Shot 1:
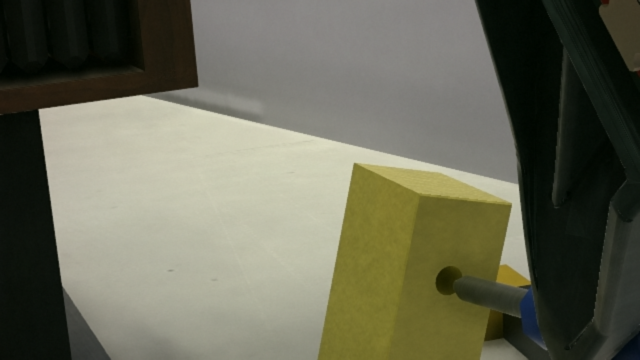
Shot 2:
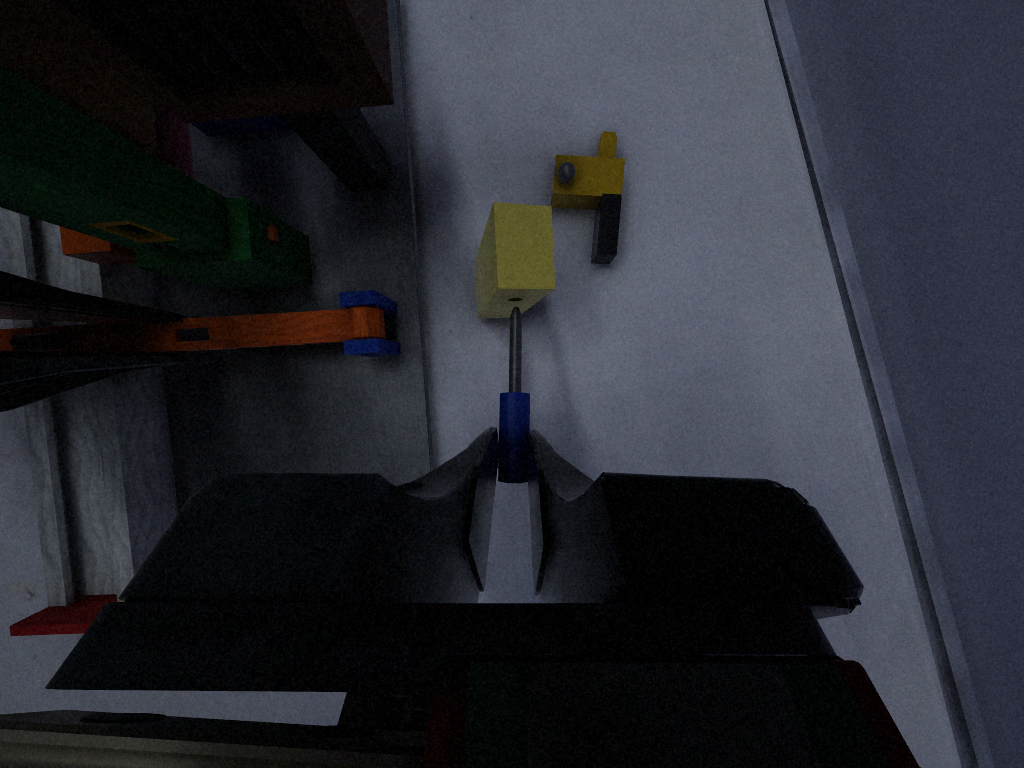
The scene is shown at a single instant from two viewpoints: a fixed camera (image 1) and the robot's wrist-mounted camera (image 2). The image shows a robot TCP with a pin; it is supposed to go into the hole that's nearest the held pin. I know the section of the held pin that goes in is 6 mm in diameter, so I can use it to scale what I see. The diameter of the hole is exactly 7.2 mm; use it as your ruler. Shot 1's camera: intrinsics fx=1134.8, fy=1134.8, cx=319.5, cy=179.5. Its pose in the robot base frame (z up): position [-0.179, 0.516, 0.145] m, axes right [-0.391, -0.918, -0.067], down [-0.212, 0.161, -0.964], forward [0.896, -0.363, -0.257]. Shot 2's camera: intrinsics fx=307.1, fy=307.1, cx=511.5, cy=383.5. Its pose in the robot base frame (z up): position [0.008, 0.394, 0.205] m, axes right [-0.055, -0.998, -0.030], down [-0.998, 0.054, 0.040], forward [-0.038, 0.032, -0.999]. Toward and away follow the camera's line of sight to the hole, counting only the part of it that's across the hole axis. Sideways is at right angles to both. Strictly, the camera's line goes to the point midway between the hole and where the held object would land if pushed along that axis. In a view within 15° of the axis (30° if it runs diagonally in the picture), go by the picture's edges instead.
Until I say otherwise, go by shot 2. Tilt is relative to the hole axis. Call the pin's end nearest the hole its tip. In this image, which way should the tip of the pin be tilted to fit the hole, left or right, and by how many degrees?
Left, 4 degrees
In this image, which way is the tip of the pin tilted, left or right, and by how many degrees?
Right, 4 degrees
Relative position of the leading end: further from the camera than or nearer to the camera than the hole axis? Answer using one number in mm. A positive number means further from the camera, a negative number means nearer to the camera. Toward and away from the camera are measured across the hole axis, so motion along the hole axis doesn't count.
0.1
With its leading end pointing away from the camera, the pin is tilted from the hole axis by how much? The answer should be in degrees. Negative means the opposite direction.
11
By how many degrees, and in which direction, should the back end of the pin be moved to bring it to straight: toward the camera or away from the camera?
11°, away from the camera
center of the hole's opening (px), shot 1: (449, 280)
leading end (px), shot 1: (458, 285)
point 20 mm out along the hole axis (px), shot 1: (493, 307)
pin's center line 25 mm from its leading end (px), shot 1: (508, 299)
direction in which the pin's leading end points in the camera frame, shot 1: [-0.31, -0.03, 0.95]
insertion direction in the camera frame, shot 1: [-0.39, -0.21, 0.90]
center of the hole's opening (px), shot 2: (515, 299)
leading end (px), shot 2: (516, 307)
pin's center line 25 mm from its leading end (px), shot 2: (515, 356)
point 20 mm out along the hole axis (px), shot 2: (517, 340)
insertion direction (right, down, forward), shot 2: [-0.05, -1.00, -0.04]
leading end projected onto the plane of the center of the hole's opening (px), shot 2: (515, 299)
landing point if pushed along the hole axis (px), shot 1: (449, 281)
